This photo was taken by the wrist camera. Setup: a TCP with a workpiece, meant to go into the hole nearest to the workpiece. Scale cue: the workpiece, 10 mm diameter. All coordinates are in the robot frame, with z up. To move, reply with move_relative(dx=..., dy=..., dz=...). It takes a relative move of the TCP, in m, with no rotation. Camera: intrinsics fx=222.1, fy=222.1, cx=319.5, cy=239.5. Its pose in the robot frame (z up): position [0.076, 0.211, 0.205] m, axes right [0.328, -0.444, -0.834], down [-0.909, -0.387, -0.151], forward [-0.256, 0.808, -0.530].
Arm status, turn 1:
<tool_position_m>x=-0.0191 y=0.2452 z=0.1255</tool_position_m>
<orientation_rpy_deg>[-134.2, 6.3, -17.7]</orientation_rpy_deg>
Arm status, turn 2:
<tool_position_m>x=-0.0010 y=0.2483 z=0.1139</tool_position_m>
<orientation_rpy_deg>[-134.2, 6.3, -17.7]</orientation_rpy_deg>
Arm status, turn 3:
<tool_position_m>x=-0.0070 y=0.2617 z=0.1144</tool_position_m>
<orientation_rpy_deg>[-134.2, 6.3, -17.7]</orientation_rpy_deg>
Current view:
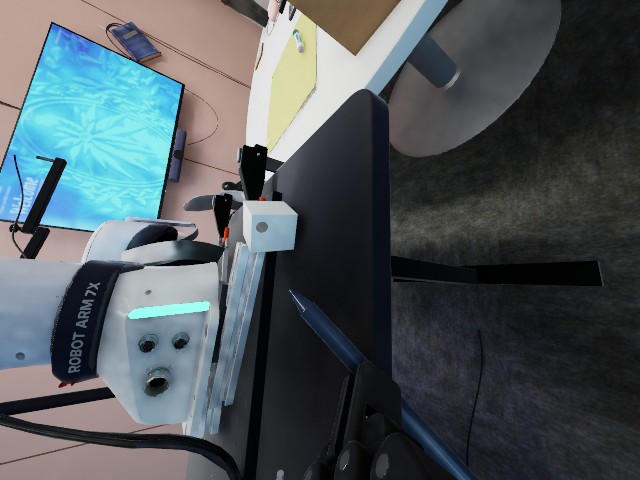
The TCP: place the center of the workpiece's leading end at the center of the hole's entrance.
move_relative(dx=0.0047, dy=0.0934, dz=-0.0050)

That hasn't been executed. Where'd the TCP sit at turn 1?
x=-0.0191 y=0.2452 z=0.1255

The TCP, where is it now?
x=-0.0070 y=0.2617 z=0.1144
